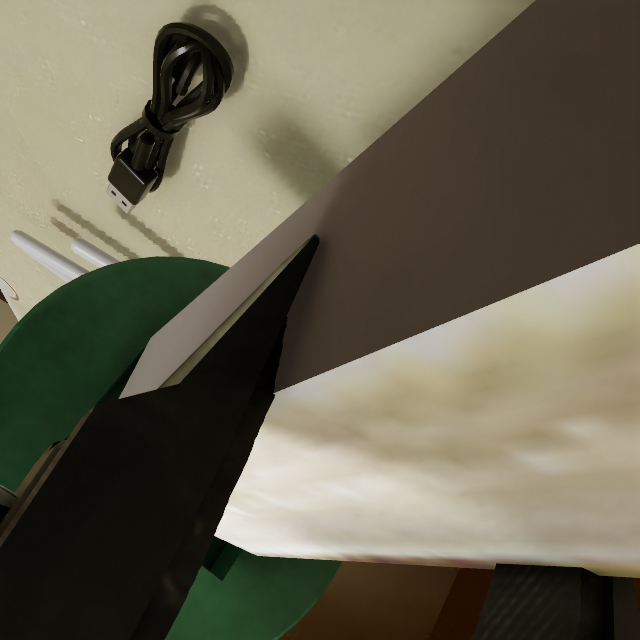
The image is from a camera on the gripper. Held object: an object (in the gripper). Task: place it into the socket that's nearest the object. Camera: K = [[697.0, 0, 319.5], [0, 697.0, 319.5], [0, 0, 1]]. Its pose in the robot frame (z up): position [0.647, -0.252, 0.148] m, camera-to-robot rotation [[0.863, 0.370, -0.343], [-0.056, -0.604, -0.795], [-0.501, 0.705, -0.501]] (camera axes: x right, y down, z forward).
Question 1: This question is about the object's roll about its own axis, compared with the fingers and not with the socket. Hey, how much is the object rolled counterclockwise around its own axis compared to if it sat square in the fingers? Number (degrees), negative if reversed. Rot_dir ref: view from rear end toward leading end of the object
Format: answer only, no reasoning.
6
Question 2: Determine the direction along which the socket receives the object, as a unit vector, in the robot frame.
[-0.61, -0.79, 0.00]
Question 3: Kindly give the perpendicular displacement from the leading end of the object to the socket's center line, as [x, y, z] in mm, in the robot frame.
[0.2, -0.1, 0.1]
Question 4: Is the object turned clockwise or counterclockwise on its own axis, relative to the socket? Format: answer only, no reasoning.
Counterclockwise
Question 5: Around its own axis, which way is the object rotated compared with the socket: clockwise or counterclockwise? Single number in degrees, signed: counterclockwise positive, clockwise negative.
12
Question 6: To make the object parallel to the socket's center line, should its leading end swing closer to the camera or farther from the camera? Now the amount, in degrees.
0°
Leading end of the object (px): [203, 446]
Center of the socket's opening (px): [191, 450]
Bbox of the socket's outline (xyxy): [55, 326, 306, 581]
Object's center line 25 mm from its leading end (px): [244, 433]
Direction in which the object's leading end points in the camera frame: [-0.48, 0.26, 0.84]
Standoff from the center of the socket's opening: 9 mm
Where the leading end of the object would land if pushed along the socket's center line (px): [191, 449]
